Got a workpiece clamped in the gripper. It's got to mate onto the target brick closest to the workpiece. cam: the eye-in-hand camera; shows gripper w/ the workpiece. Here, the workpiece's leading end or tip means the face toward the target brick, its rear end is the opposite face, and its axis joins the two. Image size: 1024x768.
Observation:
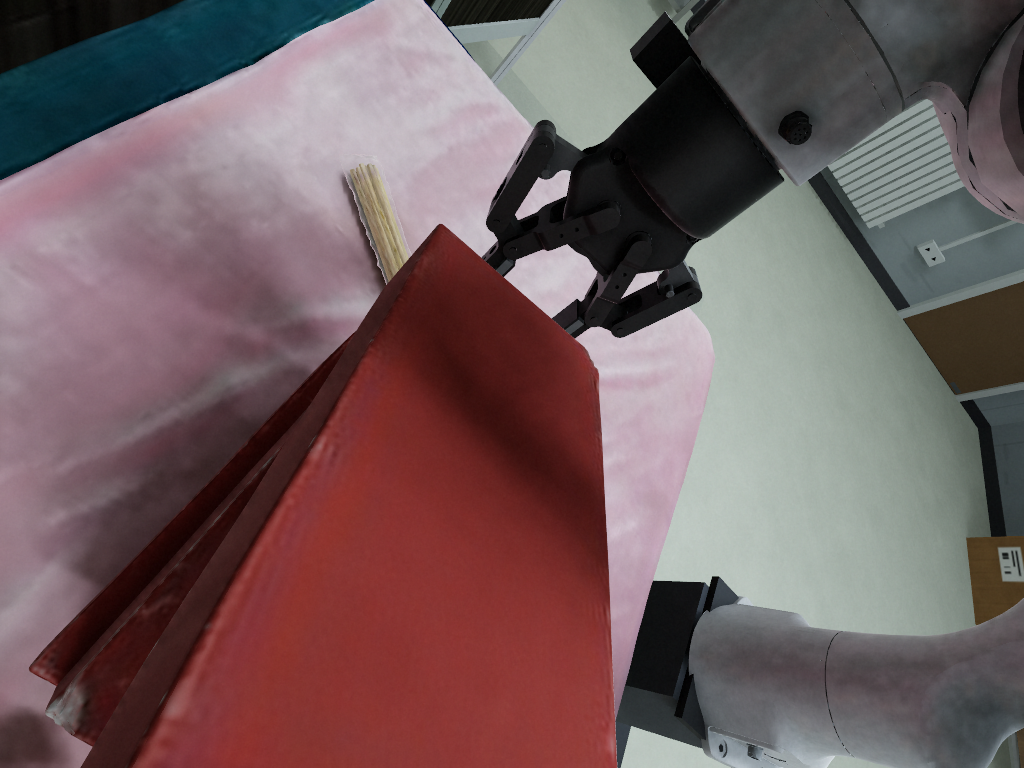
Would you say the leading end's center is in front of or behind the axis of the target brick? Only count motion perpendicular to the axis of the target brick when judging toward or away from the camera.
in front

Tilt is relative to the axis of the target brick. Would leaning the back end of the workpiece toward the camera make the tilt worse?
No

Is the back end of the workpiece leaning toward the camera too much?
No

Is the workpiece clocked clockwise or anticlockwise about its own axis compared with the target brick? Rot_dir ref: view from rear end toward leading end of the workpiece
anticlockwise

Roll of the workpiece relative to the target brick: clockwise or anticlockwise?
anticlockwise

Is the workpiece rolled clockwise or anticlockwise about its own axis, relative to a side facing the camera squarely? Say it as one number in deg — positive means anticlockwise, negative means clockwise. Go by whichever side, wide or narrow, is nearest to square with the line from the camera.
31

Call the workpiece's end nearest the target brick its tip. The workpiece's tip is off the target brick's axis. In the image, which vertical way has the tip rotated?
Down

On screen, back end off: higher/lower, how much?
Higher, 18°

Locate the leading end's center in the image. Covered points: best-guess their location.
(414, 513)

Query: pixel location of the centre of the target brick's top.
(371, 520)

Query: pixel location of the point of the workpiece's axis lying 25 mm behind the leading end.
(450, 487)

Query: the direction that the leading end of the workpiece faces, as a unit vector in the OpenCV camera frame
[-0.67, 0.54, 0.52]

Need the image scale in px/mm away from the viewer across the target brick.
2.0

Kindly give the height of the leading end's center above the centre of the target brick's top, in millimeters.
50.2

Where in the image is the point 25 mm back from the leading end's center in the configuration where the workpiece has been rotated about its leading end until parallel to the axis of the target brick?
(443, 508)

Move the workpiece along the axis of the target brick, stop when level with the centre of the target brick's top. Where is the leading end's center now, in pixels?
(369, 520)
